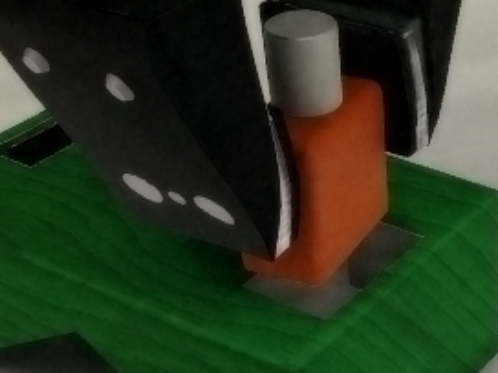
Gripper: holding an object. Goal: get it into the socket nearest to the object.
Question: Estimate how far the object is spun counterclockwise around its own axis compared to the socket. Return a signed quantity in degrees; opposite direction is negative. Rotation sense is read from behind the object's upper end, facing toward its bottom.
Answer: +10
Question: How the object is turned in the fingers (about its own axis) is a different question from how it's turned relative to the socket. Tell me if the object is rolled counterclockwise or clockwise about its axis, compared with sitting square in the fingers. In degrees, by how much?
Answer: 10 degrees counterclockwise
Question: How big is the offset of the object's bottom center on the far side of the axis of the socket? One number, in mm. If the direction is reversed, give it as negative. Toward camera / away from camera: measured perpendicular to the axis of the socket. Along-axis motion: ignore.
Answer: -2.5
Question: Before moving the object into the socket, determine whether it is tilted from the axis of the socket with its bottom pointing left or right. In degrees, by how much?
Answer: 0 degrees
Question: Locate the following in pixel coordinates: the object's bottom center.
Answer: (318, 244)
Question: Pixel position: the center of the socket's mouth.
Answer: (335, 256)
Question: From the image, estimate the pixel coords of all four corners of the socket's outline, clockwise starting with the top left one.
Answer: (237, 282), (343, 203), (427, 232), (325, 317)
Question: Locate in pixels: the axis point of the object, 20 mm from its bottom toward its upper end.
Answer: (308, 127)
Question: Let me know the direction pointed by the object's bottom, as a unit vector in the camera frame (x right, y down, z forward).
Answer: [0.00, 0.84, 0.55]
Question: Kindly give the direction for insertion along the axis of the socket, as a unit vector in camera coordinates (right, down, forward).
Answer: [-0.01, 0.83, 0.55]
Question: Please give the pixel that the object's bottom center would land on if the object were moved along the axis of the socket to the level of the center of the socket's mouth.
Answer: (320, 267)
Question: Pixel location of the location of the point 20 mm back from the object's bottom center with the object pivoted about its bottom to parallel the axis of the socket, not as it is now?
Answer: (309, 128)
